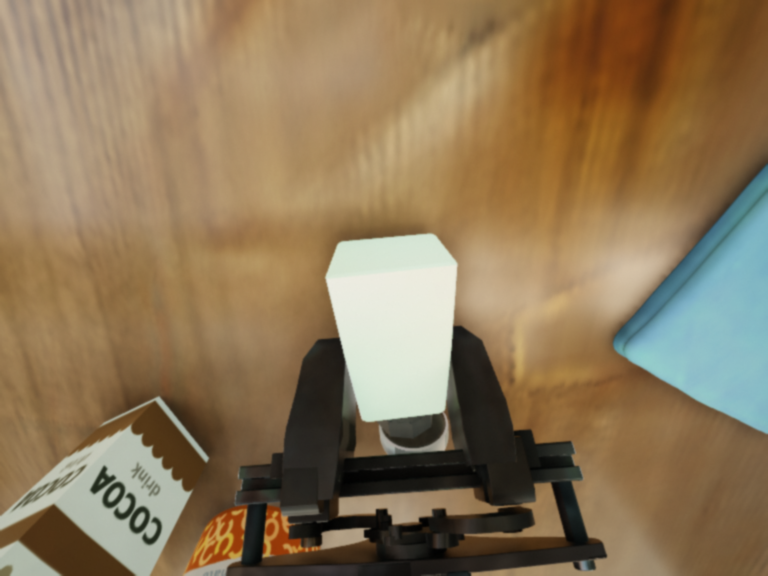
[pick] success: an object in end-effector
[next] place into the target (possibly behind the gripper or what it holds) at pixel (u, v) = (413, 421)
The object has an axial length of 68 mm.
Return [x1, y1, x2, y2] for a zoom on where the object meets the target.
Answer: [290, 220, 550, 480]
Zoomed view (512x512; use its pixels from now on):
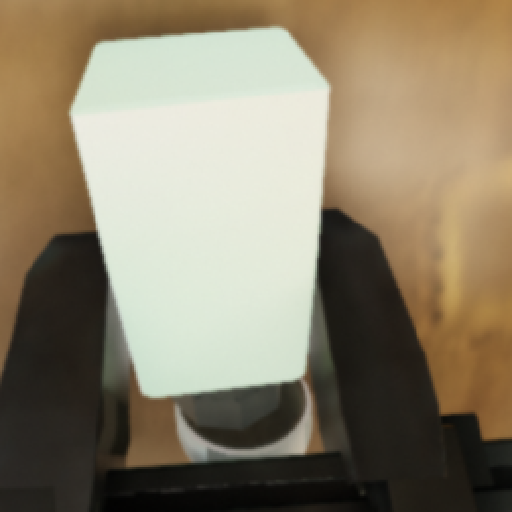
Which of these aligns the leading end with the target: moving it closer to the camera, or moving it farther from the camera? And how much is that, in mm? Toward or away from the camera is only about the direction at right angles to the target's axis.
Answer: 0.4 mm farther
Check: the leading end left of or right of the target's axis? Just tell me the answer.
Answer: left
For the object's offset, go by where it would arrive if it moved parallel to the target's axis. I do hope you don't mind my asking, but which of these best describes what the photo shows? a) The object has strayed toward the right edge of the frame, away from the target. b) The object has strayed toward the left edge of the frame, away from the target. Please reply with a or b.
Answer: b
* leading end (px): (226, 386)
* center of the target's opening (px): (242, 396)
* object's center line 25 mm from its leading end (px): (218, 283)
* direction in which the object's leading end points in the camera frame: [0.09, 0.91, 0.40]
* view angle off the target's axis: 45 deg
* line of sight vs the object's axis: 46 deg
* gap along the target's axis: 3.4 mm
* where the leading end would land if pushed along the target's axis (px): (228, 399)
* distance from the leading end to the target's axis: 3.0 mm
